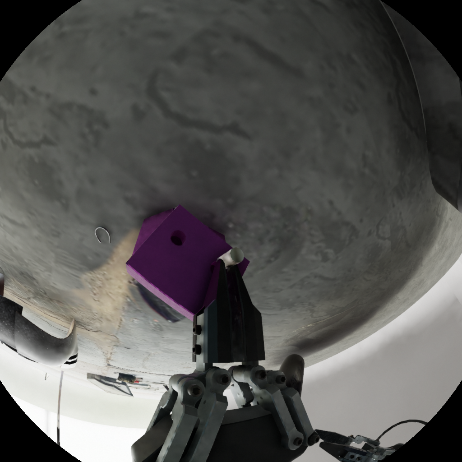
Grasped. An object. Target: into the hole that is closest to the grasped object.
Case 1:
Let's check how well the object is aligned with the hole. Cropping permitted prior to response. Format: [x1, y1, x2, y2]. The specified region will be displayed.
[180, 210, 280, 310]
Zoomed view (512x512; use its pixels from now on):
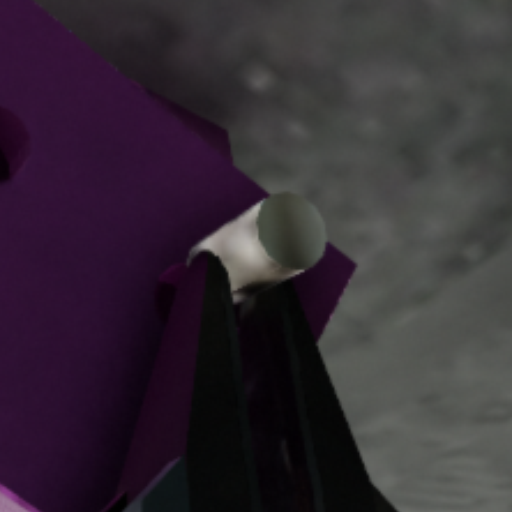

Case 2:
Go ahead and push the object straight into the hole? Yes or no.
No. Move the object 2 mm down in the image and 3 mm closer to the camera. Then slide it straight in.

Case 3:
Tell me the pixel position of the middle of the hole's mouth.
(191, 301)

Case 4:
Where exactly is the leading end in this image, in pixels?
(219, 271)

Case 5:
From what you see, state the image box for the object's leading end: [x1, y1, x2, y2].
[186, 237, 251, 306]

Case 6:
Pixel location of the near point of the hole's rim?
(158, 318)

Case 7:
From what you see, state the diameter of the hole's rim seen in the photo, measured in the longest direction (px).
81 px

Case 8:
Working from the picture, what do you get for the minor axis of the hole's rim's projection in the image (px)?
71 px

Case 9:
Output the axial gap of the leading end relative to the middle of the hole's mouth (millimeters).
4 mm

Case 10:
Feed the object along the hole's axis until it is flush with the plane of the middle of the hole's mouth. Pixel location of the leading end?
(204, 279)
